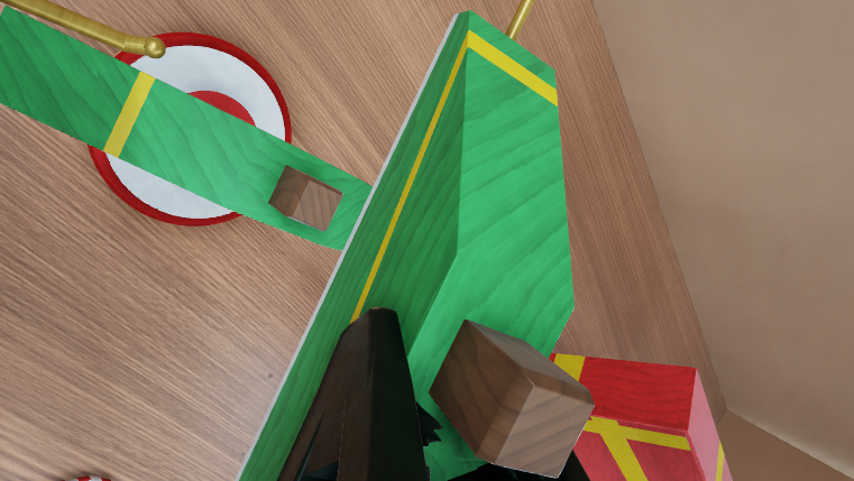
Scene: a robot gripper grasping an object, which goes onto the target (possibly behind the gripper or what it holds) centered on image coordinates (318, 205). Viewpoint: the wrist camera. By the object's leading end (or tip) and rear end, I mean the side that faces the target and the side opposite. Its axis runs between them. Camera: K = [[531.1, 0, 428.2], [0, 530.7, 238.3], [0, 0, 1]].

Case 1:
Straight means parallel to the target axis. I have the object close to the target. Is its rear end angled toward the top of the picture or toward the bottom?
Top
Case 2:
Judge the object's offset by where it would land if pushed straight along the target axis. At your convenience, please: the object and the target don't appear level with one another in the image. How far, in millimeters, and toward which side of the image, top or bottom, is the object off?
Toward the bottom, 9.9 mm
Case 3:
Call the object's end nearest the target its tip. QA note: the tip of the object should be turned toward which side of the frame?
Left
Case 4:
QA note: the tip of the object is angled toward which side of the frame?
Right
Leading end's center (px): (386, 275)
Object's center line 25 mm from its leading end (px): (423, 312)
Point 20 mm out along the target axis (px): (346, 222)
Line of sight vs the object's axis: 26 degrees
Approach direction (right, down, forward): [-0.54, -0.28, 0.79]
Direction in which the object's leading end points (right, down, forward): [-0.38, -0.25, 0.89]
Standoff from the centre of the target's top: 37.6 mm
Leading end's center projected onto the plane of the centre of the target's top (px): (328, 235)
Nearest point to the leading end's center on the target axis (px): (376, 240)
